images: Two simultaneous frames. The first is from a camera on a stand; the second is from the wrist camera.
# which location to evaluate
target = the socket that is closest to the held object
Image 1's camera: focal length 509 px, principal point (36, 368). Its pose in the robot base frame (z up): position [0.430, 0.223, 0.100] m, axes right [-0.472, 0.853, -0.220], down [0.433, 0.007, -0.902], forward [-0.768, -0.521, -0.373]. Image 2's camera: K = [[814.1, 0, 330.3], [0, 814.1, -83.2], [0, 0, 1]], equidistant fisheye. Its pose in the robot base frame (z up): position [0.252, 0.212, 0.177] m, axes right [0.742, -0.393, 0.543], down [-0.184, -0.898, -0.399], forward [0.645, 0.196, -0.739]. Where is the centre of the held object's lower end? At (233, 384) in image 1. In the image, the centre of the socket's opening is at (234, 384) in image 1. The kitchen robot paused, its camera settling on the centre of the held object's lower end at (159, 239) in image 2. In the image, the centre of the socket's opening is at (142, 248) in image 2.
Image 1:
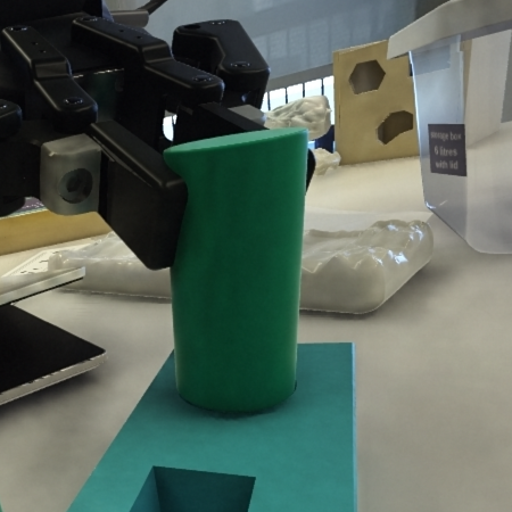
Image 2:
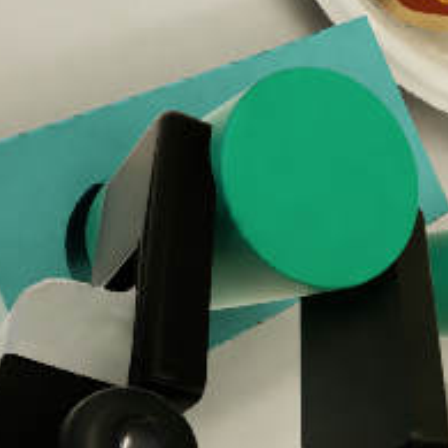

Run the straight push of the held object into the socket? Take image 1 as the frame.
Not yet. Swing the held object's tail end 4 degrees to the left, pivoting on its leading end. Move the held object 3.1 mm further from the camera. Then push it straight in.
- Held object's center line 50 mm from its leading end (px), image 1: (232, 180)
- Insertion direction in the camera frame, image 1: [0.22, 0.90, 0.37]
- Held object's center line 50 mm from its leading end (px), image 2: (294, 187)
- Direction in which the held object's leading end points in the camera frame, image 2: [-0.52, 0.46, 0.71]
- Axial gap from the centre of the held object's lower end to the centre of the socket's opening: 1.7 mm
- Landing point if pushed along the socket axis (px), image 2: (156, 240)
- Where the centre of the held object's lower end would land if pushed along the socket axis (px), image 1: (233, 390)
